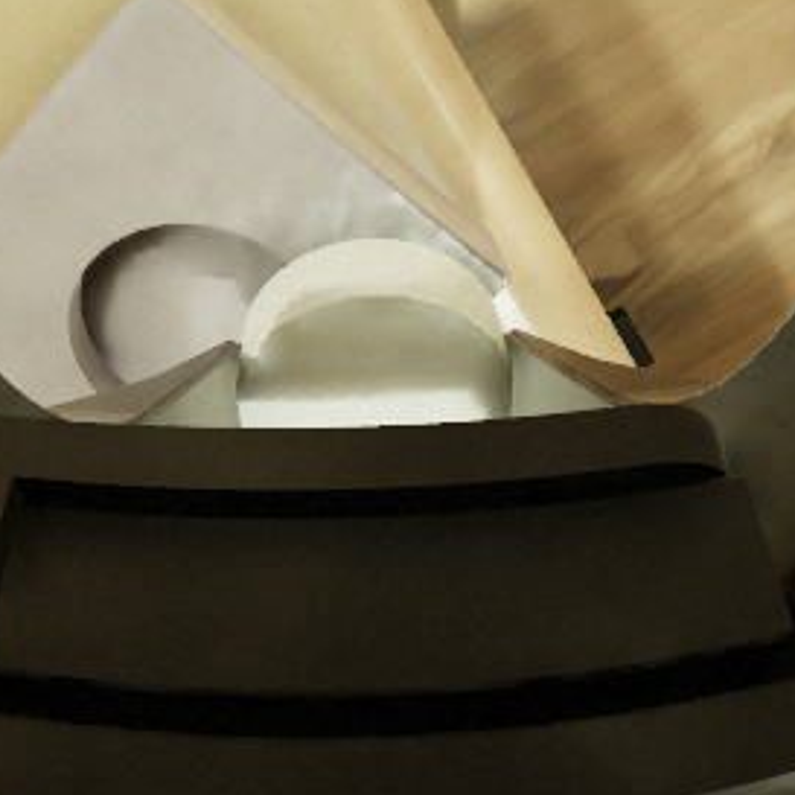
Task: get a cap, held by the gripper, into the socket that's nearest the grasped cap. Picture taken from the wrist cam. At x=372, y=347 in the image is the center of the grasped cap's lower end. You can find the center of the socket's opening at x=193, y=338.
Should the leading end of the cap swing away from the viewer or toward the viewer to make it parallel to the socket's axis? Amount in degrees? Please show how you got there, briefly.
If it were straight, the cap would be seen about 31° from end-on
It's seen about 36° from end-on
Its rear end leans 36 - 31 = 5° away from the viewer, so its leading end points toward the viewer
So: Away, 5°

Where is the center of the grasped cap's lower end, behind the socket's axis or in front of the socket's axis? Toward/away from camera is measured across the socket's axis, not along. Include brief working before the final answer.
Leading end at x=372, y=347, socket at x=193, y=338
Gap along the axis ≈ 8.3 mm
Pushed straight in, it lands at x=370, y=323
Its miss has a component of 26.0 px toward the viewer
Scale that way ≈ 4.69 px/mm
Offset = 26.0 / 4.69 = 5.5 mm
So: In front

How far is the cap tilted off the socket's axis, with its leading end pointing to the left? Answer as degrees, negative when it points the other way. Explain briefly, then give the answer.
Leading end at x=372, y=347
10 mm back along its center line: x=374, y=382
If it were straight, that would be at x=376, y=377
The difference has a component of 1.4 px to the left
At about 6.16 px/mm, that's 1.4 / 6.16 = 0.2 mm
Its rear end leans asin(0.2 / 10) = 1° that way, so its leading end points to the right
So: -1

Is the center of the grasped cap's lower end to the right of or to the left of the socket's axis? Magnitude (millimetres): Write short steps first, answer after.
Leading end at x=372, y=347, socket at x=193, y=338
Gap along the axis ≈ 8.3 mm
Pushed straight in, it lands at x=370, y=323
Its miss has a component of 176.2 px to the right
Scale that way ≈ 5.58 px/mm
Offset = 176.2 / 5.58 = 31.6 mm
So: Right, 31.6 mm

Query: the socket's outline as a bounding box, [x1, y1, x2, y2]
[68, 223, 321, 439]
